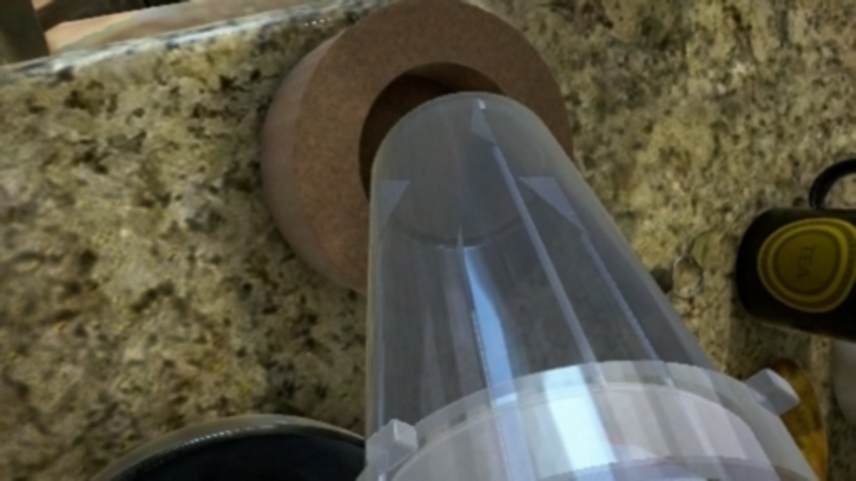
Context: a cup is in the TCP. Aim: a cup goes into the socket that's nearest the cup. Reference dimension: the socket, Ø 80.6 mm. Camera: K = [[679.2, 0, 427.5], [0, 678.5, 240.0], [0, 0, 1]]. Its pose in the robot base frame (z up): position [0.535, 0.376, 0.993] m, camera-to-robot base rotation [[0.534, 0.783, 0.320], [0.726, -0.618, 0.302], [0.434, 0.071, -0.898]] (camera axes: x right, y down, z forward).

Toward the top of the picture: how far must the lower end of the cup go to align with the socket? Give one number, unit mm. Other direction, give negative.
6.4

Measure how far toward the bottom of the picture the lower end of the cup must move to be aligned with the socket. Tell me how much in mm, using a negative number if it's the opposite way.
-6.4

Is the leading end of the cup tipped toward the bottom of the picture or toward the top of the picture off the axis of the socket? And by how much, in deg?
up, 33°

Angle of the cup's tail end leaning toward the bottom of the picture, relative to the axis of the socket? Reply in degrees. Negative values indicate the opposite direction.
33

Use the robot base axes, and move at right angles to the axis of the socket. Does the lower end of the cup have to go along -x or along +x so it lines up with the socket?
-x

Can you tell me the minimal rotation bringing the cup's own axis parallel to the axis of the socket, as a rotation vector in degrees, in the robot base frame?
[-33, -19, 0]

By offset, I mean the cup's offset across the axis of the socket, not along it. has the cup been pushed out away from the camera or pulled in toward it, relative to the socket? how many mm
pulled in toward the camera, 6.7 mm

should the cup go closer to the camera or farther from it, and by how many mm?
farther from the camera, 6.7 mm

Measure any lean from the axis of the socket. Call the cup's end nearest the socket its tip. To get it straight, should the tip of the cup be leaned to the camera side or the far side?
Lean it 19° to the camera side.

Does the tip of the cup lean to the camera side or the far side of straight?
It leans to the far side, by 19°.

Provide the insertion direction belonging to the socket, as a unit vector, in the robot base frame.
[0.00, 0.00, -1.00]

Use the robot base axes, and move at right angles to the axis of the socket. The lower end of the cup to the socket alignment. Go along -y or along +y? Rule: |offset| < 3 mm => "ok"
+y
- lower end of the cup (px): (463, 173)
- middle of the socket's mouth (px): (448, 158)
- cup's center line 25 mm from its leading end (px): (475, 212)
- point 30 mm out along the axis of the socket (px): (484, 155)
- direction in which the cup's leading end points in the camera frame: [-0.13, -0.63, 0.77]
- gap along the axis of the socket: 25.1 mm
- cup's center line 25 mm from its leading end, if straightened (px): (497, 172)
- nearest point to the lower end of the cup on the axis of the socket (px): (477, 156)
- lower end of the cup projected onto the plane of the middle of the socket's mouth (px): (434, 174)
